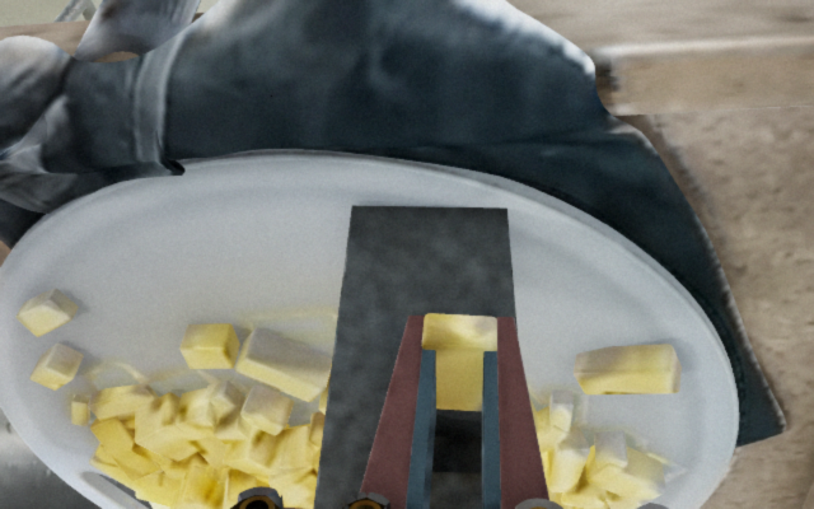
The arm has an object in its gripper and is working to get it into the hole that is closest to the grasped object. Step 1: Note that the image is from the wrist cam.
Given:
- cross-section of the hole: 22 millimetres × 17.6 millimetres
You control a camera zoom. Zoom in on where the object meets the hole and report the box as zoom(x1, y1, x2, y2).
zoom(360, 290, 560, 490)
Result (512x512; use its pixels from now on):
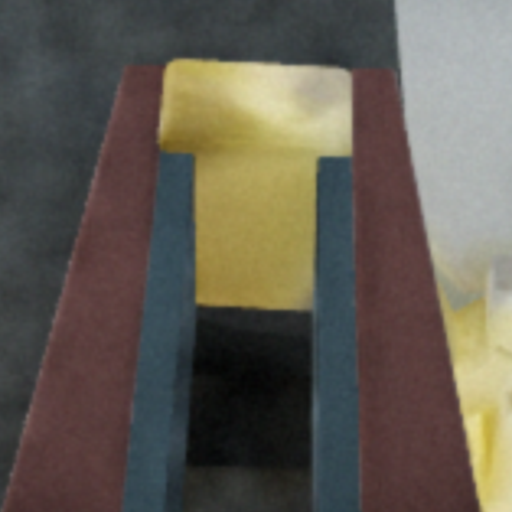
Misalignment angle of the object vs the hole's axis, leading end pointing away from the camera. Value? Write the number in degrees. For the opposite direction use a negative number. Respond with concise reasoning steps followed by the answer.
Leading end at (249, 265)
10 mm back along its center line: (253, 183)
If it were straight, that would be at (253, 201)
The difference has a component of 19.9 px further from the camera
At about 8.5 px/mm, that's 19.9 / 8.5 = 2.3 mm
Its back end leans asin(2.3 / 10) = 13° that way, so its leading end points nearer to the camera
So: -13
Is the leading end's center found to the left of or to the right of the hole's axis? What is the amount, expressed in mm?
Right, 0.1 mm
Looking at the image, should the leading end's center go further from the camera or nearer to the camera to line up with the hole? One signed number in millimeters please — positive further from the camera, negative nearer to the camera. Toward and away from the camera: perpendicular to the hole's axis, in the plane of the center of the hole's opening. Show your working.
Leading end at (249, 265), hole at (241, 385)
Gap along the axis ≈ 6.3 mm
Pushed straight in, it lands at (247, 303)
Its miss has a component of 81.5 px further from the camera
Scale that way ≈ 8.74 px/mm
Offset = 81.5 / 8.74 = 9.3 mm
So: -9.3
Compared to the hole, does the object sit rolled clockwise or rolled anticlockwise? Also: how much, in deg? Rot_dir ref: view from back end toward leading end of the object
Clockwise, 3 degrees
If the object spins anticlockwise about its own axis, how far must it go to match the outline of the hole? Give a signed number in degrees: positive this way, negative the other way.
+3
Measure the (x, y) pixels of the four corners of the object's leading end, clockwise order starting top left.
(162, 216), (340, 226), (342, 317), (153, 306)
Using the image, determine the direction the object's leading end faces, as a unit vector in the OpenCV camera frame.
[-0.01, 0.86, 0.51]
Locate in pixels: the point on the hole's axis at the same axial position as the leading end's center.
(243, 347)
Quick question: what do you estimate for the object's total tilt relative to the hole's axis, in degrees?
14 degrees
